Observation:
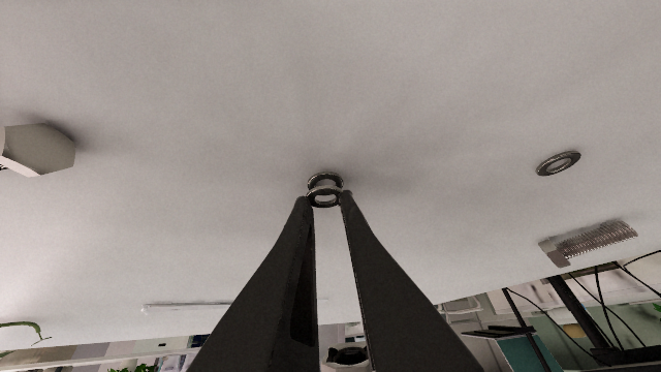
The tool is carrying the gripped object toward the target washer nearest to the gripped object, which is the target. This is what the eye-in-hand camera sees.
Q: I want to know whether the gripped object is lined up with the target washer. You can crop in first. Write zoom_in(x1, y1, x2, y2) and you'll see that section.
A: zoom_in(260, 120, 370, 230)
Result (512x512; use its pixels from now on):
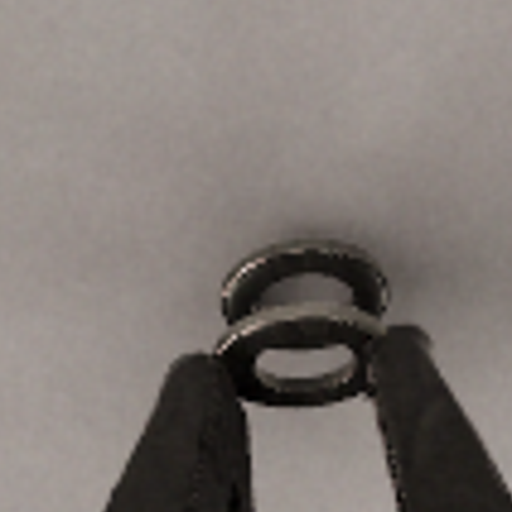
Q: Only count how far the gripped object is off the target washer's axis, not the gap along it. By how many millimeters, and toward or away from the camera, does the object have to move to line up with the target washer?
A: 2.0 mm away from the camera.
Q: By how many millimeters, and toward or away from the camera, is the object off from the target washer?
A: 2.0 mm toward the camera.
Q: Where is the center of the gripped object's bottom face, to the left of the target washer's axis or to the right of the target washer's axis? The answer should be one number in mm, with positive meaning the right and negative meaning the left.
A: -0.8
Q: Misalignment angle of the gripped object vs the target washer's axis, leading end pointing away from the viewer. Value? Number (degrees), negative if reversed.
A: -3
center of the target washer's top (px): (306, 305)
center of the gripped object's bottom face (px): (303, 352)
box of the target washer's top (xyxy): [220, 251, 391, 353]
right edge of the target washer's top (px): (391, 297)
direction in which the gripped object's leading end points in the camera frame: [-0.09, -0.83, 0.56]
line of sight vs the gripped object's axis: 59 degrees
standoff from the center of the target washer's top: 7.8 mm
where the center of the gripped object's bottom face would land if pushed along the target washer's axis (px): (298, 296)
